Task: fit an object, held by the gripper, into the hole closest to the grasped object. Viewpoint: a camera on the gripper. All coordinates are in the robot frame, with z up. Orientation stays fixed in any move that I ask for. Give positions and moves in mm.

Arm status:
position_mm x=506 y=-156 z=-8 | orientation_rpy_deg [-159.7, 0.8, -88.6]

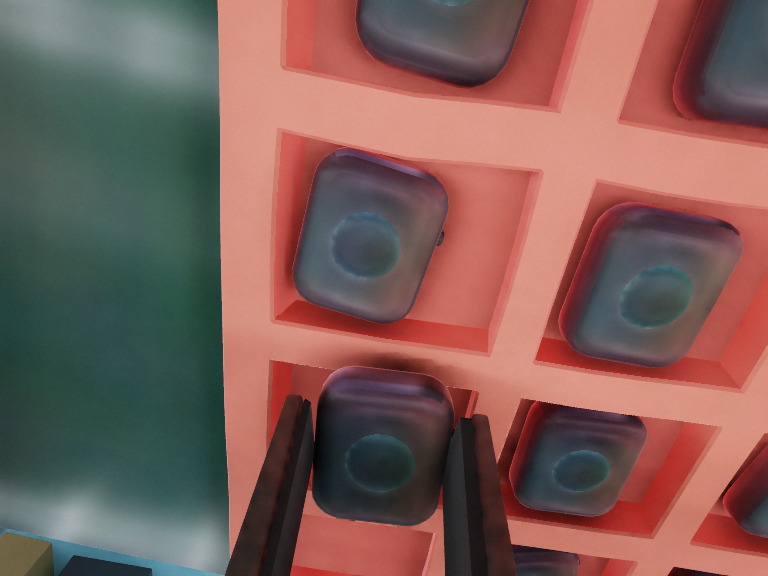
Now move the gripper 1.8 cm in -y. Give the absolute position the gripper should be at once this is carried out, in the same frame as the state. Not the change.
x=506 y=-174 z=-8

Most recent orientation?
[-159.7, 0.8, -88.6]

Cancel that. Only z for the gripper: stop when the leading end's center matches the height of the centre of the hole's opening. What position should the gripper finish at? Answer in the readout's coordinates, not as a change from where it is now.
x=506 y=-156 z=-19
